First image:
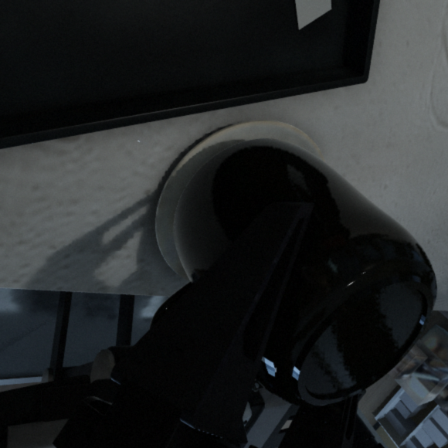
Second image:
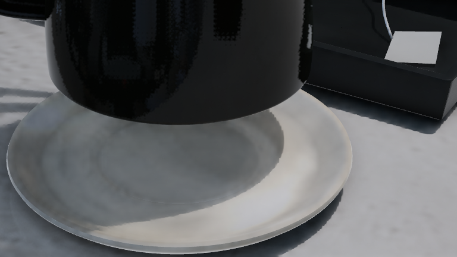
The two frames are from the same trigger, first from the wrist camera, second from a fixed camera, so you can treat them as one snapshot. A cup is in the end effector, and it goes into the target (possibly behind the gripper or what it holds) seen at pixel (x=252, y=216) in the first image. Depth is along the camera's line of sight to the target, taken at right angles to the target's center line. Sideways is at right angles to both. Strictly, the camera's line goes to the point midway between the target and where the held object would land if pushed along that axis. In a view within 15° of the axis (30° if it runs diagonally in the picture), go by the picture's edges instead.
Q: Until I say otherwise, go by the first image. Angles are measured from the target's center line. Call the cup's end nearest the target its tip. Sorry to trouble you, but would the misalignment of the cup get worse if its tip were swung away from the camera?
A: Yes

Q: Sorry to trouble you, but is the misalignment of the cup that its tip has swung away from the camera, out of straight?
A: Yes

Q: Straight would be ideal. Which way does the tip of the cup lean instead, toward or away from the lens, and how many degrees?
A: Away from the lens, 3°

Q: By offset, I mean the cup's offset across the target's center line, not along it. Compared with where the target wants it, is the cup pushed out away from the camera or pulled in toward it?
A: Pulled in

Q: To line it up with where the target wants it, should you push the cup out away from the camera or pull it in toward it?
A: Push out

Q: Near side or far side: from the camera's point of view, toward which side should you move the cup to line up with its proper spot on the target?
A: Far side
